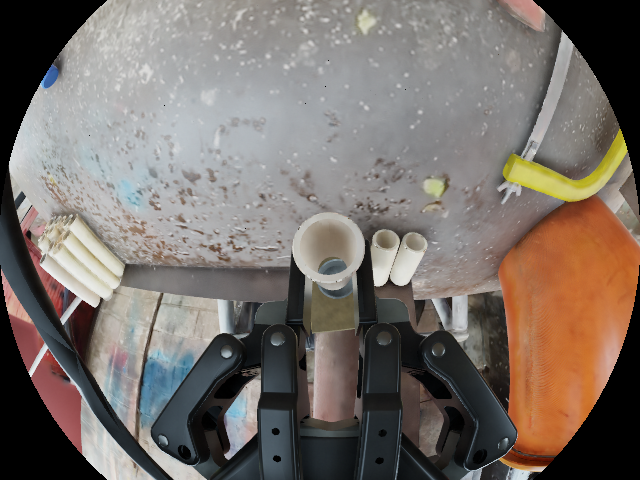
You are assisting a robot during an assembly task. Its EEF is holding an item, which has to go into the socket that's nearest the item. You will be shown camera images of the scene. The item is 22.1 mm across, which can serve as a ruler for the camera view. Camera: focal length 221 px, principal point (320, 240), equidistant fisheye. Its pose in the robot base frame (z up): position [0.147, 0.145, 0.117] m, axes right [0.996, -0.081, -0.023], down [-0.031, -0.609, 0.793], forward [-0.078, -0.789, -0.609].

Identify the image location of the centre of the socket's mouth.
(337, 278)
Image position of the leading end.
(332, 271)
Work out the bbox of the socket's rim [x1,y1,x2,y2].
[318, 260, 355, 297]
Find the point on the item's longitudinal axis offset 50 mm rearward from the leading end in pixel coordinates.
(330, 255)
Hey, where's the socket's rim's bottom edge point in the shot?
(337, 297)
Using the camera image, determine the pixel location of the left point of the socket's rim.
(318, 278)
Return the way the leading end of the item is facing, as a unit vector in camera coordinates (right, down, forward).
[0.08, 0.26, 0.96]
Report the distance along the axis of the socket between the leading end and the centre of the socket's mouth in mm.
Hard to tell when looking along the axis: roughly 20 to 36 mm. A side view would settle it.
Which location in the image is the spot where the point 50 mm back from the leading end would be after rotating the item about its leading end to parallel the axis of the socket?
(328, 238)
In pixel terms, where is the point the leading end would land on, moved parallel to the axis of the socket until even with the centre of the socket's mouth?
(333, 279)
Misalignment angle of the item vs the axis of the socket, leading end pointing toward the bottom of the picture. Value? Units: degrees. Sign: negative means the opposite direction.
-7.0
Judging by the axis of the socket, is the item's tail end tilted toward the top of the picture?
No
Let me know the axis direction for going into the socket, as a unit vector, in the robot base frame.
[0.00, -0.96, -0.27]
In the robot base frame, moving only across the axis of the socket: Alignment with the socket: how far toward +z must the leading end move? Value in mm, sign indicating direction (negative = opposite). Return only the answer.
-1
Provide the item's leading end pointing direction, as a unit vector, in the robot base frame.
[-0.01, -0.92, -0.39]
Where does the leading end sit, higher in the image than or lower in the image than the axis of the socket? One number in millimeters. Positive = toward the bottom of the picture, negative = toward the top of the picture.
1
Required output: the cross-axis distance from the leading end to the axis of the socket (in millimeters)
2 mm
